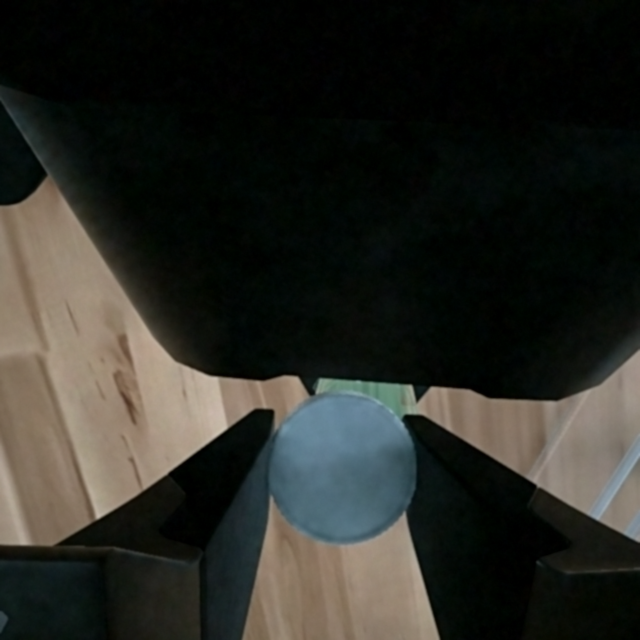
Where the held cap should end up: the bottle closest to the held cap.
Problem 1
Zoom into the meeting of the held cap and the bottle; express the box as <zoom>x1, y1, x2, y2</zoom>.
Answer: <zoom>250, 310, 540, 600</zoom>
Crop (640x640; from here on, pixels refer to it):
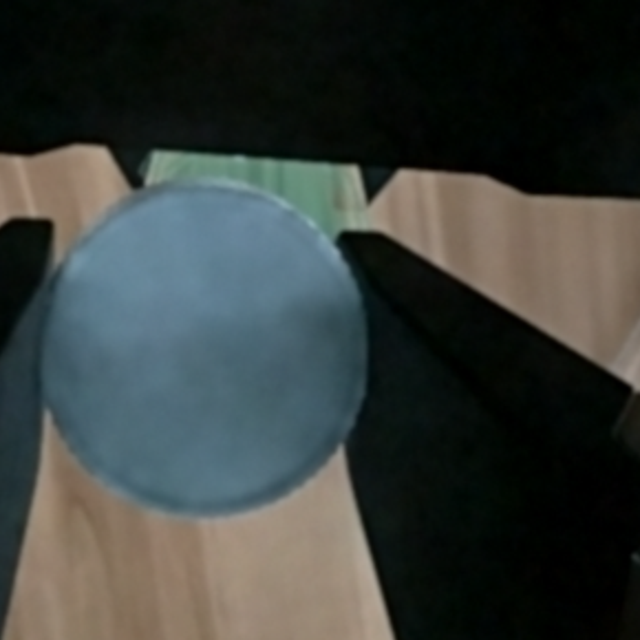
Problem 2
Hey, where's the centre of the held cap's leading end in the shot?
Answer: (199, 332)
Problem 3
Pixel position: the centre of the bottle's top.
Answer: (252, 252)
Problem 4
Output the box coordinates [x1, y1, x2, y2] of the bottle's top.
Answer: [133, 138, 373, 360]
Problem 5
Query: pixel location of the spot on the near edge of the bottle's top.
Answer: (257, 136)
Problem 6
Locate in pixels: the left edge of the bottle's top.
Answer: (130, 245)
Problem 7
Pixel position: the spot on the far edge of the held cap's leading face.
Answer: (196, 491)
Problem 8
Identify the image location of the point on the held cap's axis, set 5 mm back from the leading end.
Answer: (203, 348)
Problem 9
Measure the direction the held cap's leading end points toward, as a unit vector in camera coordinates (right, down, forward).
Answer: [-0.03, 0.01, 1.00]
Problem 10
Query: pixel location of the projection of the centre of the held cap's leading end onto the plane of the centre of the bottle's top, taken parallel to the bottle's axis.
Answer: (205, 261)
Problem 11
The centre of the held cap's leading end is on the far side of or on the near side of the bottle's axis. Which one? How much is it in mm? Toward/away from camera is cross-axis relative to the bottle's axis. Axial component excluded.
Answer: 1 mm to the far side
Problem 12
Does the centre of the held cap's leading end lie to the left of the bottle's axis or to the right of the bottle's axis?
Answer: Left
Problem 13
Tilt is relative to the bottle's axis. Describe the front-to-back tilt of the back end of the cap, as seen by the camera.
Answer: Leaning toward the camera
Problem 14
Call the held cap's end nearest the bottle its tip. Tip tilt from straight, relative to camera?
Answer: 14° away from the camera.
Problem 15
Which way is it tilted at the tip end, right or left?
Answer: left
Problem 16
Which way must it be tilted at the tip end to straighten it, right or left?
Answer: right
